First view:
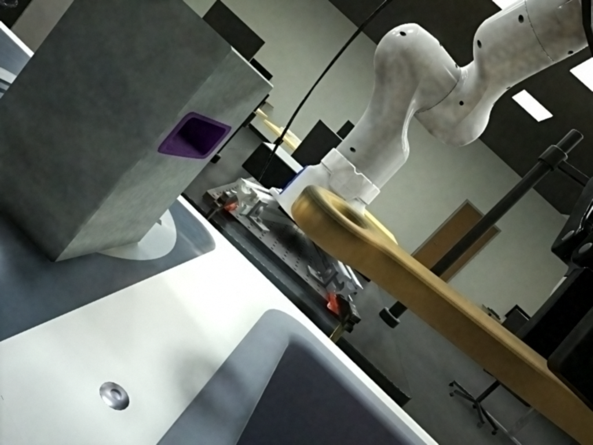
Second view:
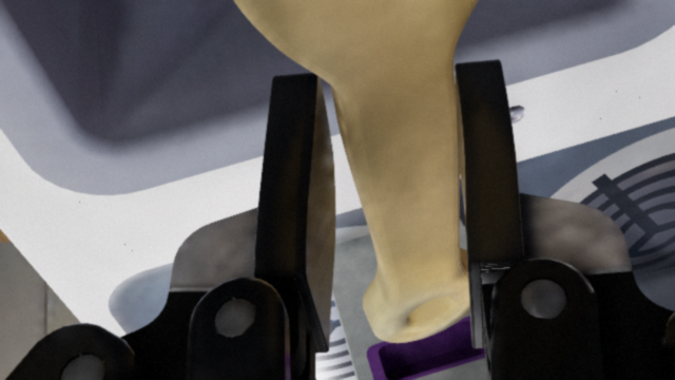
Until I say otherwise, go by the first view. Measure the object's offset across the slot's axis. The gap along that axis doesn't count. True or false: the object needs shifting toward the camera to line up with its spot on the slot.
True

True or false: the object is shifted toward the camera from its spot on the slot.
False

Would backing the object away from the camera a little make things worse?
Yes

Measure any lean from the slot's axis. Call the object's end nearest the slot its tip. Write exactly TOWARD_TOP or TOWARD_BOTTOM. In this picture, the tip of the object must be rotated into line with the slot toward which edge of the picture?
TOWARD_TOP

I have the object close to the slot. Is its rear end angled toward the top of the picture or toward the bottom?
Top

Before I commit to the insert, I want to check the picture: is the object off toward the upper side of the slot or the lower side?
It's off toward the upper side in the picture.

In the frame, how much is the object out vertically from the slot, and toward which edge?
8.3 mm, toward the top edge

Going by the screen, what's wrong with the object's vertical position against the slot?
It's high
